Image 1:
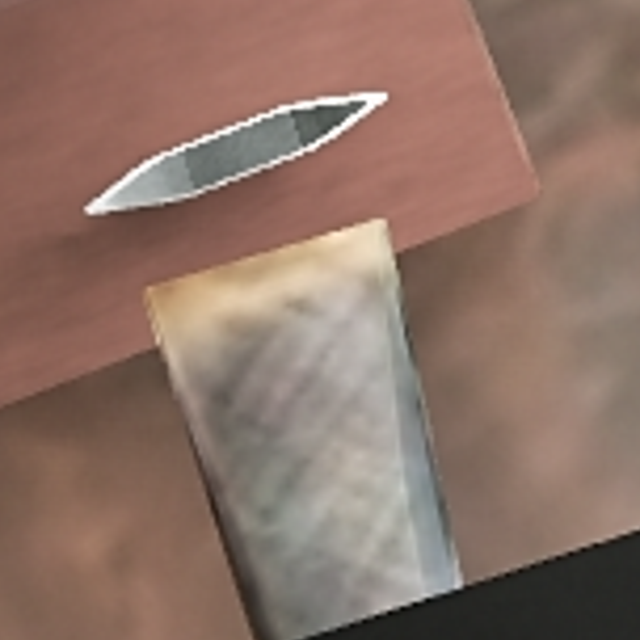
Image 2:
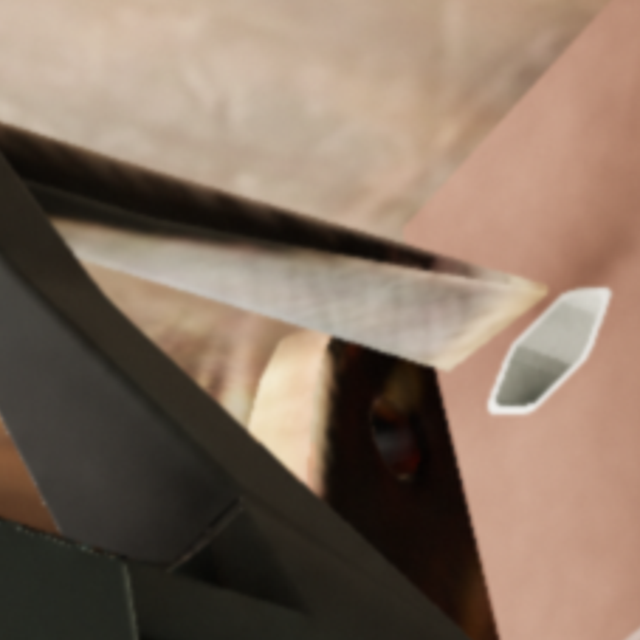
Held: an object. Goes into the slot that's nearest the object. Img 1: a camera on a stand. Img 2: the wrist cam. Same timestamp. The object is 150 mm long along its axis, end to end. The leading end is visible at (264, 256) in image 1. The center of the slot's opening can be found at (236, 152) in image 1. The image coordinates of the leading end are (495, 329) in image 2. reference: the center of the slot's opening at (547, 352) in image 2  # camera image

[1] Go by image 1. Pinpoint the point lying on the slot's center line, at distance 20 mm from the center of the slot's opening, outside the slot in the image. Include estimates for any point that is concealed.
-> (332, 436)
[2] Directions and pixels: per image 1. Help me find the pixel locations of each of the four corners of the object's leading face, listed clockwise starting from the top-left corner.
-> (139, 288), (384, 215), (387, 224), (143, 297)
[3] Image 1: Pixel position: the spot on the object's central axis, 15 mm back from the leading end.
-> (320, 469)
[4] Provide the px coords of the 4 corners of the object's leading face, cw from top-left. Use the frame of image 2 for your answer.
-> (443, 362), (546, 282), (550, 293), (447, 374)
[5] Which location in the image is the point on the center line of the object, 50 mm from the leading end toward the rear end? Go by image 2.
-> (106, 211)
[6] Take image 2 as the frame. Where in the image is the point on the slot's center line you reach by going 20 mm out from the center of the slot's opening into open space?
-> (396, 296)
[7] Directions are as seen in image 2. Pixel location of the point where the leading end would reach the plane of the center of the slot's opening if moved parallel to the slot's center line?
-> (549, 349)
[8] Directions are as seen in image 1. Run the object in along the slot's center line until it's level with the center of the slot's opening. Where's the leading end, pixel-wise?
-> (230, 155)
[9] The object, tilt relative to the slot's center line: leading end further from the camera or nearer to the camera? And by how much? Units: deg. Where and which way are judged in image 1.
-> Further, 7°
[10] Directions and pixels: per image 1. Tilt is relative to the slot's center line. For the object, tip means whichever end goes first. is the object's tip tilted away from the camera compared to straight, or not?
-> yes
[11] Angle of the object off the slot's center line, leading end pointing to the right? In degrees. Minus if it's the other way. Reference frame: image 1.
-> 3
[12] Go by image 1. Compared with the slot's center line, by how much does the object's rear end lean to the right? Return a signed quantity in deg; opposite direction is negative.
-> -3
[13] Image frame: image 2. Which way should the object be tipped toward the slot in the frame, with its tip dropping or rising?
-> dropping
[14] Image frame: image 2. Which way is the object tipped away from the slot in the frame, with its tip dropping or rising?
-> rising
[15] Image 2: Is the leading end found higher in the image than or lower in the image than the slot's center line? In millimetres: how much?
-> Higher, 0.4 mm
